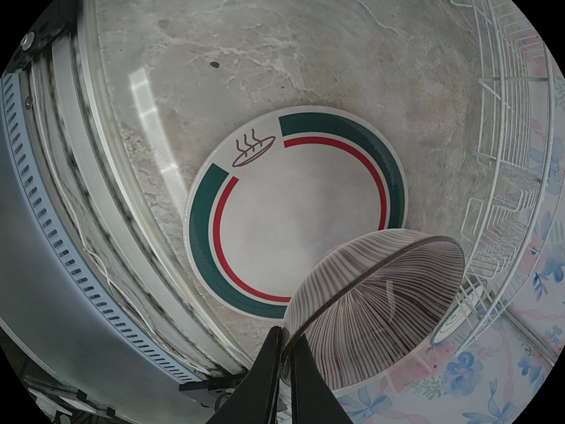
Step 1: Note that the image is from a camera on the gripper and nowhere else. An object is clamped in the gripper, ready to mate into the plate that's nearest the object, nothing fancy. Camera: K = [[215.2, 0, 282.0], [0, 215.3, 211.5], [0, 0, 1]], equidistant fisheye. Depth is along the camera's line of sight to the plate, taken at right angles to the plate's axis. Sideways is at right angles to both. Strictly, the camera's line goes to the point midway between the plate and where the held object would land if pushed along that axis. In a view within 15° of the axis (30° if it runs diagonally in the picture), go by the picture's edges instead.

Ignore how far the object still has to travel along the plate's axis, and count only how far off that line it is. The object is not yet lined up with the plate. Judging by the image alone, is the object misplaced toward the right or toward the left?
Toward the right
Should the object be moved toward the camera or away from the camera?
toward the camera
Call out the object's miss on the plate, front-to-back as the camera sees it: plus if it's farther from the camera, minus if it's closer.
+20.5 mm
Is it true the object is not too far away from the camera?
No
